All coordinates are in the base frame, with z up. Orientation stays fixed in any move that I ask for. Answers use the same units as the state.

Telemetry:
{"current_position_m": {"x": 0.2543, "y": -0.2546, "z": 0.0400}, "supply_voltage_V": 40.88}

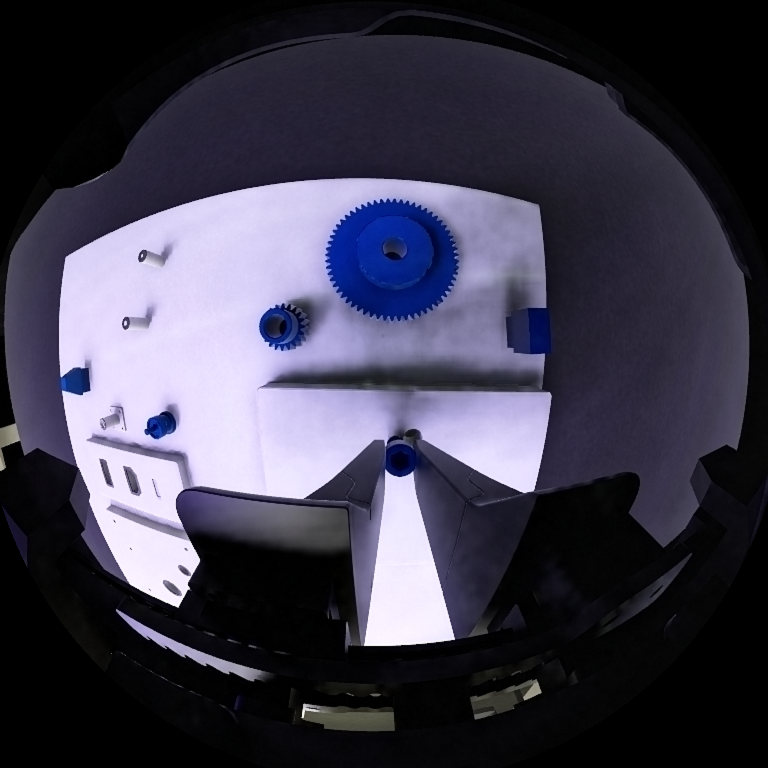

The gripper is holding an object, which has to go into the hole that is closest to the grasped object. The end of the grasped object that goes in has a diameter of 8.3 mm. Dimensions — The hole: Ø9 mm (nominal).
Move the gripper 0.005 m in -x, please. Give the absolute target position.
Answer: {"x": 0.2493, "y": -0.2546, "z": 0.0400}
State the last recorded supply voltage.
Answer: 40.88 V
